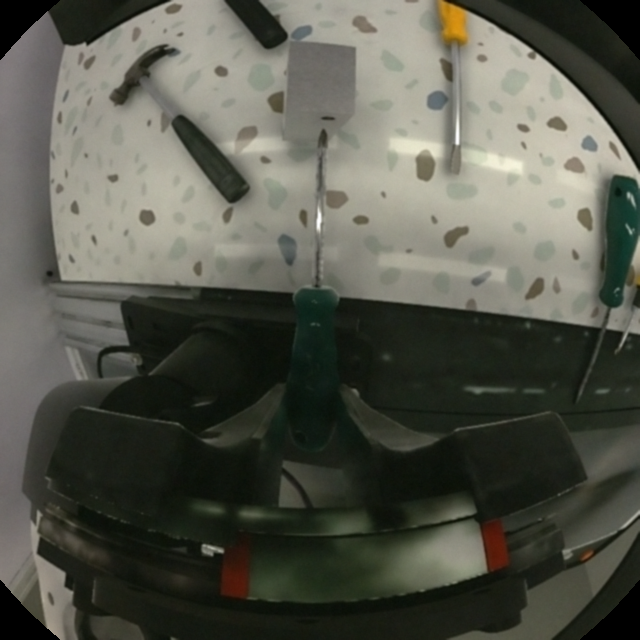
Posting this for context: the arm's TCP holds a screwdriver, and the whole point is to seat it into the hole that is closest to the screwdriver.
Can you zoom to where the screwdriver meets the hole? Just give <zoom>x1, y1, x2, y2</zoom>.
<zoom>270, 80, 370, 180</zoom>
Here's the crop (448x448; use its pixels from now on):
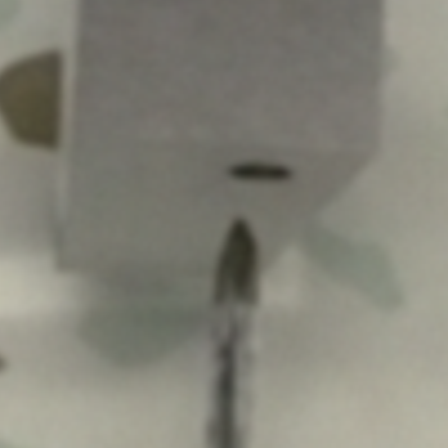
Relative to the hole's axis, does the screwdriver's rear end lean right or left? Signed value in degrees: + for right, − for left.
0
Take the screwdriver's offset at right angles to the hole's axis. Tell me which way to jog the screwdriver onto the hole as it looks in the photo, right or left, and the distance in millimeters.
Right, 1.8 millimeters
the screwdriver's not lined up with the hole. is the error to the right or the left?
to the left
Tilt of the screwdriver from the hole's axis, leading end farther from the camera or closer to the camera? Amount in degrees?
Farther, 9 degrees
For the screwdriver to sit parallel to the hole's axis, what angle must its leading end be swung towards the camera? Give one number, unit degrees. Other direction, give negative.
9
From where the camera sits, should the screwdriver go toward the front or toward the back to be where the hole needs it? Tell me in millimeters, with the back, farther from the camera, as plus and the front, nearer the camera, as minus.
-6.7 mm
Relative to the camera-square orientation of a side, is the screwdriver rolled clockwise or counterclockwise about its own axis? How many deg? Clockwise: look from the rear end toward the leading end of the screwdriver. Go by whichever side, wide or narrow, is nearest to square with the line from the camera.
Hard to tell from this view: probably between 25 degrees clockwise and 20 degrees counterclockwise. I'd look again from closer, or from another side.
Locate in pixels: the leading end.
[239, 219]
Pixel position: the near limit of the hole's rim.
[260, 163]
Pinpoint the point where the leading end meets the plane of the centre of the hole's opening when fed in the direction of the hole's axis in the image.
[240, 189]
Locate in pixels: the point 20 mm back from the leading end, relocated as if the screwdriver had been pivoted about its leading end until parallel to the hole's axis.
[233, 403]
